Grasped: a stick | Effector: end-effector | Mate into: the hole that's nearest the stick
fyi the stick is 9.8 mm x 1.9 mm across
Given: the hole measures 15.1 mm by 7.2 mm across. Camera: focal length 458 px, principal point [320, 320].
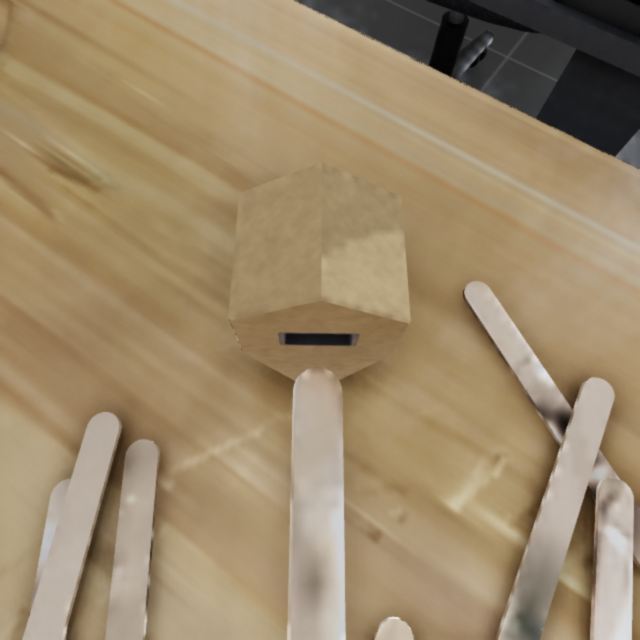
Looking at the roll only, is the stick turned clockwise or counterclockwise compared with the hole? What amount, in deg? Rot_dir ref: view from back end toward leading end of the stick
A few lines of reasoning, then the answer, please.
Across its leading end, its midline runs from [301, 366] to [334, 369]
Matched to the hole, that would run from [300, 367] to [336, 368]
So it's rolled about 20° clockwise
So: 20° clockwise
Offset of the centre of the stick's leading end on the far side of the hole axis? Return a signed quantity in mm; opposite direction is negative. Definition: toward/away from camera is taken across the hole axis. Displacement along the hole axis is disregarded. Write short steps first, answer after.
Leading end at [318, 368], hole at [318, 339]
Gap along the axis ≈ 8.5 mm
Pushed straight in, it lands at [318, 328]
Its miss has a component of 11.5 px towards the camera
Scale that way ≈ 1.64 px/mm
Offset = 11.5 / 1.64 = 7.0 mm
So: -7.0
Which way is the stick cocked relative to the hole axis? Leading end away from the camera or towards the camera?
towards
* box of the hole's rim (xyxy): [283, 333, 354, 345]
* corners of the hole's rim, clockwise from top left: [283, 333], [354, 334], [351, 345], [284, 344]
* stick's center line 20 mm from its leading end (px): [317, 474]
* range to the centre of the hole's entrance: 10.1 cm
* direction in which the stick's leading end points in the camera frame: [0.00, -0.94, 0.33]
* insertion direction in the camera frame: [0.01, -0.93, 0.38]
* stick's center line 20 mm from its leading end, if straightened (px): [317, 474]
